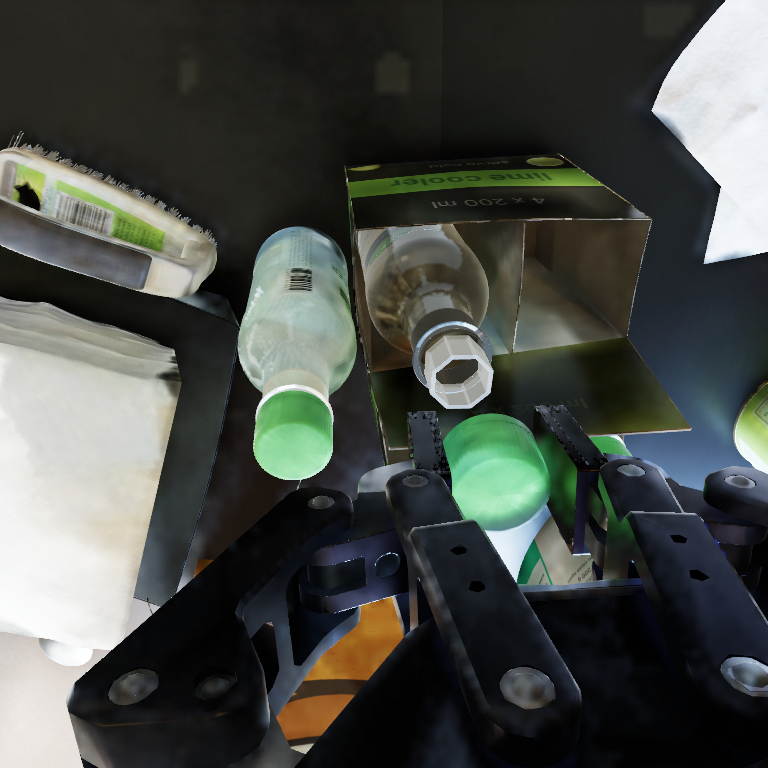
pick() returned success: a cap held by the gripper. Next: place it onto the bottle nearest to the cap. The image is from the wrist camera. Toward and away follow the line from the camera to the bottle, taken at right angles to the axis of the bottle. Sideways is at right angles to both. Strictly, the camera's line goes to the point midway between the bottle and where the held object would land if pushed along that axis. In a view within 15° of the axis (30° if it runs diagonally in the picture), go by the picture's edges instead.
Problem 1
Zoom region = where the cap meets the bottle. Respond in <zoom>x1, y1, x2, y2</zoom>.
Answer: <zoom>350, 300, 610, 560</zoom>
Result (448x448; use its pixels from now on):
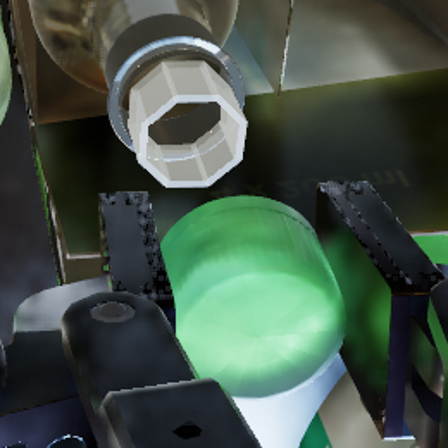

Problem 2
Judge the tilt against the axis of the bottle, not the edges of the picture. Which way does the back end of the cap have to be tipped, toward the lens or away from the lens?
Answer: Away from the lens

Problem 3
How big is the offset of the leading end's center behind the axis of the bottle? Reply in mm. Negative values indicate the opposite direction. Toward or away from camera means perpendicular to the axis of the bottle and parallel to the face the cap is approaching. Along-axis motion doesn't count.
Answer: 0

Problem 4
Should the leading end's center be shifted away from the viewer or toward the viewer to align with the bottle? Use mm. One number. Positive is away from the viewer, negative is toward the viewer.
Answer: 0

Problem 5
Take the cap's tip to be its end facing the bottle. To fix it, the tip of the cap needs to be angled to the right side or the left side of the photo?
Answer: It needs to be angled to the left side.

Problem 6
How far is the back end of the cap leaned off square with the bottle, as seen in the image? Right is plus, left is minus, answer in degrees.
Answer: -2.5°
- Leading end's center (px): (237, 267)
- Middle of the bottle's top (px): (192, 142)
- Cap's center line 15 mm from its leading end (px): (255, 328)
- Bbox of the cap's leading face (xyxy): [153, 194, 321, 335]
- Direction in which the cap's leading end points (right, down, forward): [-0.03, -0.47, 0.88]

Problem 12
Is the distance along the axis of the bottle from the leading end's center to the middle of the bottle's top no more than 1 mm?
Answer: No
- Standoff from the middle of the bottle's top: 37 mm
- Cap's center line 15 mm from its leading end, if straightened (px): (262, 332)
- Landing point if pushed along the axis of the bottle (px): (189, 145)
